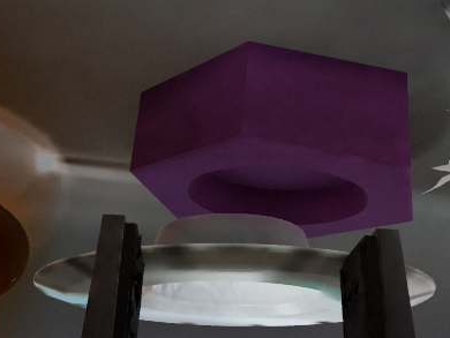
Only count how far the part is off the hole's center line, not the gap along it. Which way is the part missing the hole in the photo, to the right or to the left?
It's missing it to the left.
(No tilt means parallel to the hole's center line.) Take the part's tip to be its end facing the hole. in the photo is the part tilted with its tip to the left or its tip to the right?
left
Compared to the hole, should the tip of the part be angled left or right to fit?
Right.
